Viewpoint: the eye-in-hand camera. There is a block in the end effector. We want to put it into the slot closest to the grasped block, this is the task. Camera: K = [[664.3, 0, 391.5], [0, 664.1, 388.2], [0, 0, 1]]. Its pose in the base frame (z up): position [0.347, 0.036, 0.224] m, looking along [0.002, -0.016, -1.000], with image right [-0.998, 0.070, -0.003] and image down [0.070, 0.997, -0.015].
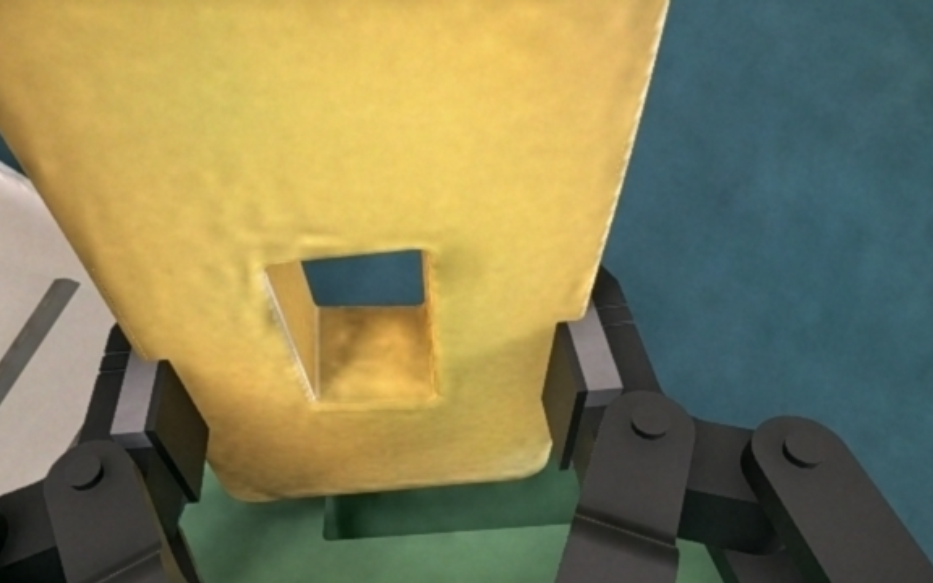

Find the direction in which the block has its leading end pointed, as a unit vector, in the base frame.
[-0.03, 0.55, -0.84]
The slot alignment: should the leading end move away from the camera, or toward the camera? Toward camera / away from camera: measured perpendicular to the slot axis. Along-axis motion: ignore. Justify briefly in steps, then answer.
Leading end at [385, 446], slot at [479, 488]
Gap along the axis ≈ 14.5 mm
Pushed straight in, it lands at [389, 494]
Its miss has a component of 3.6 px toward the camera
Scale that way ≈ 2.53 px/mm
Offset = 3.6 / 2.53 = 1.4 mm
Final answer: away
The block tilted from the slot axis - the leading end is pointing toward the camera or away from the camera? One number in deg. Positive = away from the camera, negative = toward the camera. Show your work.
If it were straight, the block would be seen about 55° from end-on
It's seen about 29° from end-on
Its rear end leans 55 - 29 = 26° toward the camera, so its leading end points away from the camera
Final answer: +26
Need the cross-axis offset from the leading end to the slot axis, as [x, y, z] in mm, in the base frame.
[-22.8, 0.0, 0.0]
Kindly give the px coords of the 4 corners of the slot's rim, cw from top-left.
[328, 463], [614, 442], [657, 517], [322, 541]
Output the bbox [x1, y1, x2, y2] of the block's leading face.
[248, 391, 530, 506]
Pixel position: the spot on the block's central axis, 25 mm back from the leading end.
[375, 388]
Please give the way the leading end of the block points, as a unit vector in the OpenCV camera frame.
[0.07, 0.56, 0.83]
